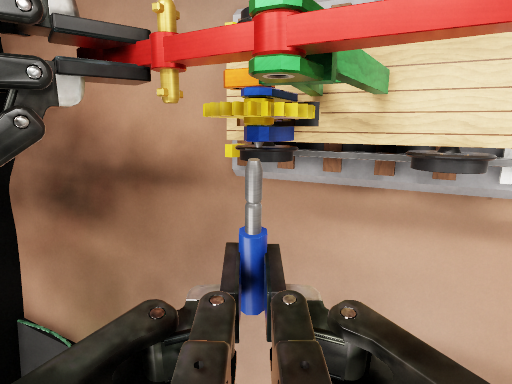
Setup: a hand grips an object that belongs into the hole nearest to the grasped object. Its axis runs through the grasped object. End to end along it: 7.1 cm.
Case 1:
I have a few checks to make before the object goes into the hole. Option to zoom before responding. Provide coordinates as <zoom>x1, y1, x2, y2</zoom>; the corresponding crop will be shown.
<zoom>130, 0, 380, 250</zoom>
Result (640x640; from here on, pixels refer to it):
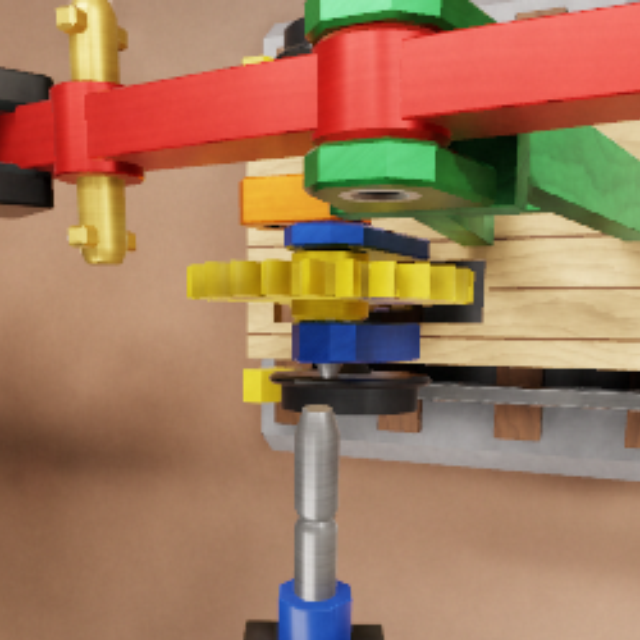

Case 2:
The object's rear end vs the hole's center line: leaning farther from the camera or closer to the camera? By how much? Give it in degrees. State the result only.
Farther, 11°

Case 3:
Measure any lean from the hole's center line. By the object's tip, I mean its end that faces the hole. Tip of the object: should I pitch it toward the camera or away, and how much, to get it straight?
Away, 11°

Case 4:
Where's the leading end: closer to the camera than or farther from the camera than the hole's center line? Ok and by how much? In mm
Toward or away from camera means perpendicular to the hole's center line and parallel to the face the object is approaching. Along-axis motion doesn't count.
Unclear from this view: probably between 8.0 mm closer and 3.0 mm farther. I'd look again from closer, or from another side.

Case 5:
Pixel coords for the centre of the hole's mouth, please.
[379, 195]

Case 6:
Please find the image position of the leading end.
[317, 408]

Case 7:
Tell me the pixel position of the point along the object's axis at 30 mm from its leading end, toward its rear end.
[315, 583]

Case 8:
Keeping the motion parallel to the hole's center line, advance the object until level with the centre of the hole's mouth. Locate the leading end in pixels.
[319, 194]

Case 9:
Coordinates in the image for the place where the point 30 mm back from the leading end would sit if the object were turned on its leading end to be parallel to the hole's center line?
[316, 597]

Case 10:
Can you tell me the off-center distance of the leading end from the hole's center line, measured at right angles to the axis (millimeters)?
8.8 mm
